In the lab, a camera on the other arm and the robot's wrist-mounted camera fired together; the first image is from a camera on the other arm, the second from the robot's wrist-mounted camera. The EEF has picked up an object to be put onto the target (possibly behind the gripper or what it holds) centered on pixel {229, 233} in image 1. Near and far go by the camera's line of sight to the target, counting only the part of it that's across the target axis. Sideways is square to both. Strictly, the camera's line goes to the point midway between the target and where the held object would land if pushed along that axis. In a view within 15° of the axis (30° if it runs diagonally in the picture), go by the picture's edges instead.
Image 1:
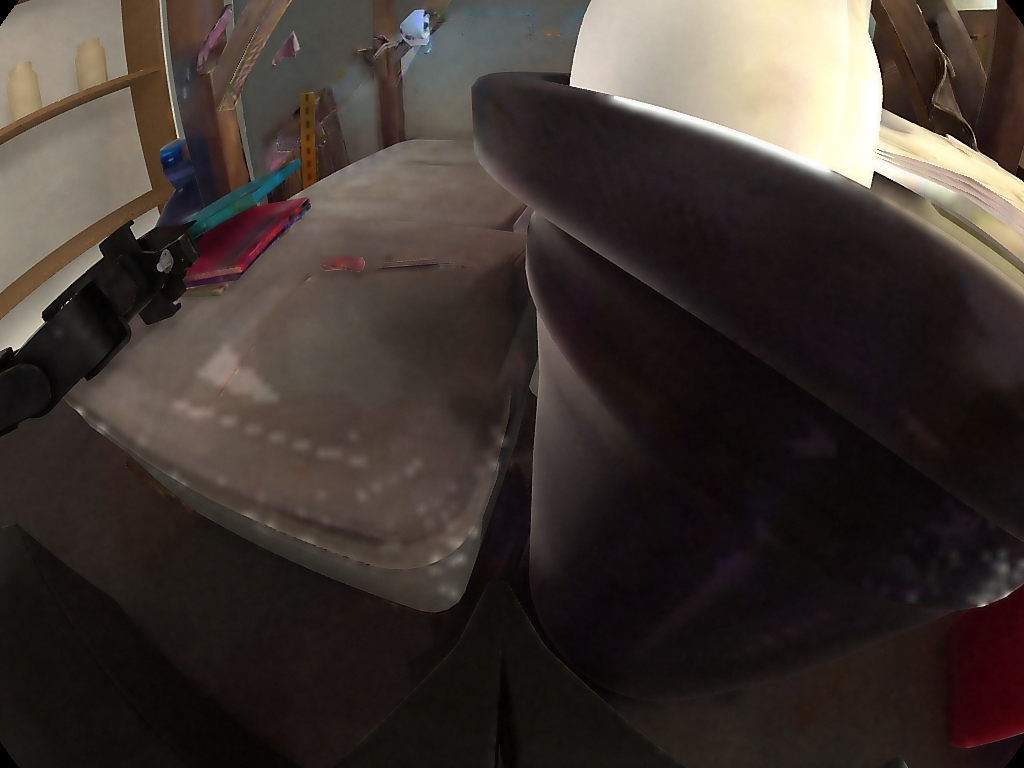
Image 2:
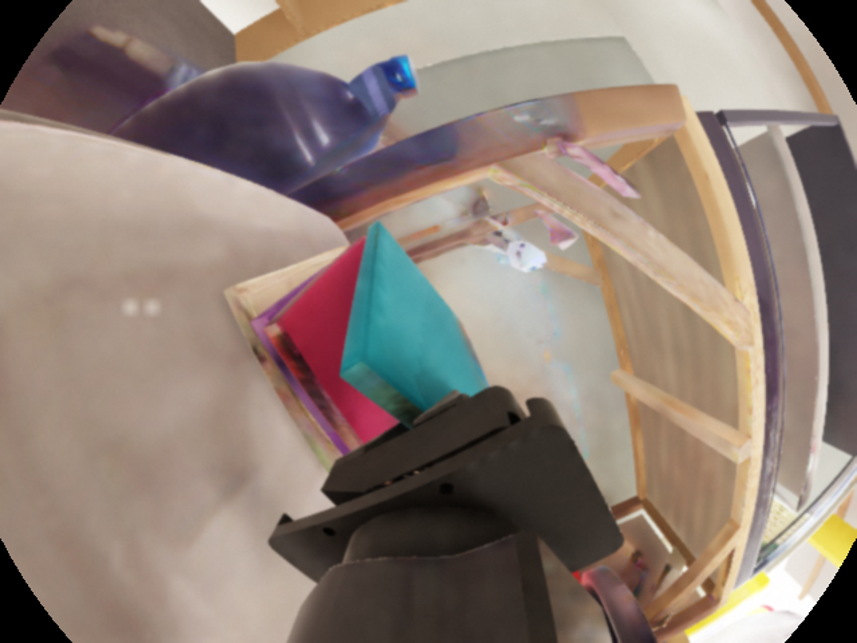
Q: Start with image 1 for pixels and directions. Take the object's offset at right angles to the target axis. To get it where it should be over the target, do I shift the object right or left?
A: left
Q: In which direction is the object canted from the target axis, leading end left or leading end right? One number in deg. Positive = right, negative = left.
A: 11
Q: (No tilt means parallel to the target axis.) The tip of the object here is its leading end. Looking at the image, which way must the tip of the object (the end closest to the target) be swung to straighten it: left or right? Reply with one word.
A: left
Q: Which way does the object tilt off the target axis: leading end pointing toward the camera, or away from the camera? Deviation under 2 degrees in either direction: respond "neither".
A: Toward
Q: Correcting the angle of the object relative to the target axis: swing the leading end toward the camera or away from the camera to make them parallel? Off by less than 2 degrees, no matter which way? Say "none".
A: Away
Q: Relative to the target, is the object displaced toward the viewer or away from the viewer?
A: Toward the viewer
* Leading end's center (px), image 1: (226, 211)
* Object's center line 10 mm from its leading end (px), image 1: (222, 204)
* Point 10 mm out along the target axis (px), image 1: (227, 226)
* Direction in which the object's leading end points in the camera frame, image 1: [0.22, 0.72, 0.66]
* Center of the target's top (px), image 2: (383, 344)
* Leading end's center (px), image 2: (428, 343)
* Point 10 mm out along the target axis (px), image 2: (396, 340)
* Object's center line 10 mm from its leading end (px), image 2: (439, 336)
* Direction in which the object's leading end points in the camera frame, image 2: [-0.82, 0.53, 0.20]
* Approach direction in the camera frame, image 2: [-0.94, 0.31, 0.13]
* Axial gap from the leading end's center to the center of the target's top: 33.0 mm
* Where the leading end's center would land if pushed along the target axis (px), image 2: (387, 356)
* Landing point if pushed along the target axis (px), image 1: (232, 234)
